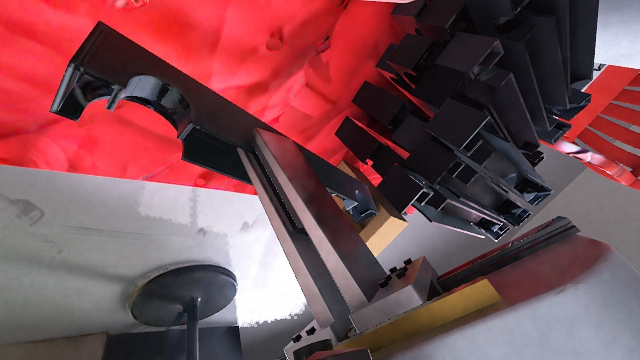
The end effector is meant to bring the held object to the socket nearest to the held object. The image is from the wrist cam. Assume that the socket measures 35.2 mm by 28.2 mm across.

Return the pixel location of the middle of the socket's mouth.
(356, 213)

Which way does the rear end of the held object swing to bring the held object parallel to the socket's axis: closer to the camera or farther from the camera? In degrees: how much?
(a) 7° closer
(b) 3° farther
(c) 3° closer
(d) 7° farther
d

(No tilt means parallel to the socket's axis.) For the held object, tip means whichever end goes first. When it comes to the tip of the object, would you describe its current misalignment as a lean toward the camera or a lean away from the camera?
Away

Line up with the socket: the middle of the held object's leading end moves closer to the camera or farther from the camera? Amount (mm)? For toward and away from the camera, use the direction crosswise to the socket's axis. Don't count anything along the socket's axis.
Farther, 6 mm

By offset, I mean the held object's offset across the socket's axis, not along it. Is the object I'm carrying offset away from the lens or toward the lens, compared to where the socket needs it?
It's offset toward the lens.

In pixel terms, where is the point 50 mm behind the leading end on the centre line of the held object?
(330, 189)

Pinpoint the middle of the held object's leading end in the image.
(362, 204)

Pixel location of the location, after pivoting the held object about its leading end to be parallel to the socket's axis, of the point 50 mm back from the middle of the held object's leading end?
(324, 189)

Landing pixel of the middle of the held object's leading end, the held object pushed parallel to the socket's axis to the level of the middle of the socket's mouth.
(364, 205)

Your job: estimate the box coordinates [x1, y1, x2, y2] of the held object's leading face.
[348, 186, 378, 224]

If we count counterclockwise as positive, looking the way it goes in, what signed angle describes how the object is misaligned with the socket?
-17°

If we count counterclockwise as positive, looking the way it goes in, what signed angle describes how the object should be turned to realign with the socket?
17°

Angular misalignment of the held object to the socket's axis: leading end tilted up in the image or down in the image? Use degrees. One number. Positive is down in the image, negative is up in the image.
+2

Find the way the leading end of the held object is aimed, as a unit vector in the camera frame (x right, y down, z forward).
[0.63, 0.32, 0.71]

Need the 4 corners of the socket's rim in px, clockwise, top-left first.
(356, 191), (376, 215), (356, 237), (339, 211)
